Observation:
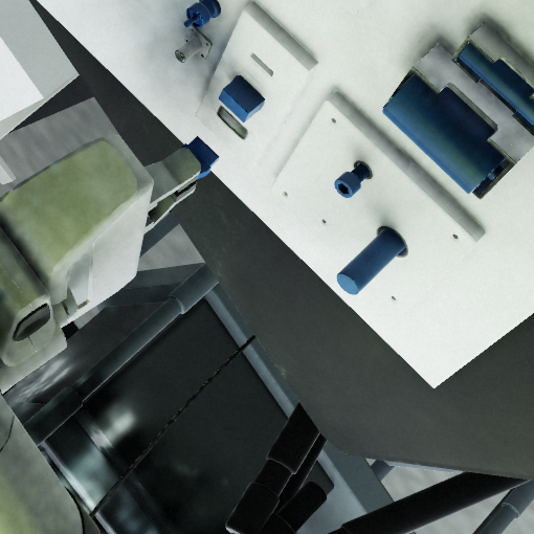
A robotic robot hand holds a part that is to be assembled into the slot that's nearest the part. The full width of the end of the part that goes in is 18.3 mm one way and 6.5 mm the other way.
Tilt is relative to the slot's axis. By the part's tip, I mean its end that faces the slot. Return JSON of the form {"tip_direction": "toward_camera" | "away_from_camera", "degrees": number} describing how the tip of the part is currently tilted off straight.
{"tip_direction": "toward_camera", "degrees": 11}
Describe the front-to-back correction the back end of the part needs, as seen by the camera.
Leaning toward the camera
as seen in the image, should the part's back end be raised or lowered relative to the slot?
it should be raised.
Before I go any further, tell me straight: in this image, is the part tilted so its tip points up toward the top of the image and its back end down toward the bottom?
Yes
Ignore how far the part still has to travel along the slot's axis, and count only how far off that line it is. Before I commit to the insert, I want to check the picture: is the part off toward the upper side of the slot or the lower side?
It's off toward the lower side in the picture.
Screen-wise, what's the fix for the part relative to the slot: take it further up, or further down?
Take it further up on the screen.
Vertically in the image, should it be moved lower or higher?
Higher
